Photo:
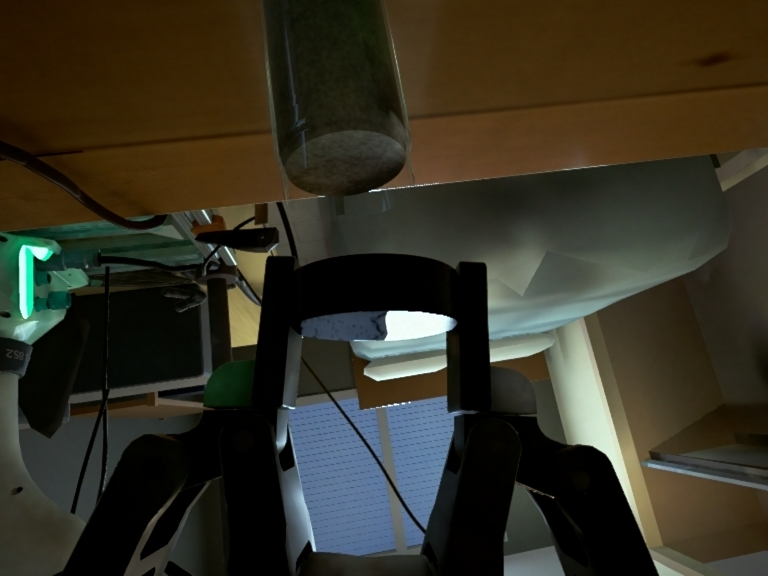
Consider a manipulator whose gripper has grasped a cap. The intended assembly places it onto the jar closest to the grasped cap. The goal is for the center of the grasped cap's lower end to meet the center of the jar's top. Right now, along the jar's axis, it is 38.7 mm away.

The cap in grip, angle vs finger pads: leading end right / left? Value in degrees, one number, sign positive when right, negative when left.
-3
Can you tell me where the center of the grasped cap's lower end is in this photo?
[373, 280]
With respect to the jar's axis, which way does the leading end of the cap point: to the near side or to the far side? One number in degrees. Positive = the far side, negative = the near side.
0
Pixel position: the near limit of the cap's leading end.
[370, 252]
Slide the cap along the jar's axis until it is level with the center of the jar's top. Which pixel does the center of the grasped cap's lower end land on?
[354, 154]
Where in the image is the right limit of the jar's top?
[406, 158]
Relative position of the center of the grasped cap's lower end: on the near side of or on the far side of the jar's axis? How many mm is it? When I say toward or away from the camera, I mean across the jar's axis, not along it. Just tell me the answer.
6.5 mm to the near side
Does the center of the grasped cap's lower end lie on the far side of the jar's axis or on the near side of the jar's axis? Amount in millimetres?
6.5 mm to the near side
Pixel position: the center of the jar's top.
[346, 167]
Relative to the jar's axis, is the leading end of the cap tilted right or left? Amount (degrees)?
7 degrees right
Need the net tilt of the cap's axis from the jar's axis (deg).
7
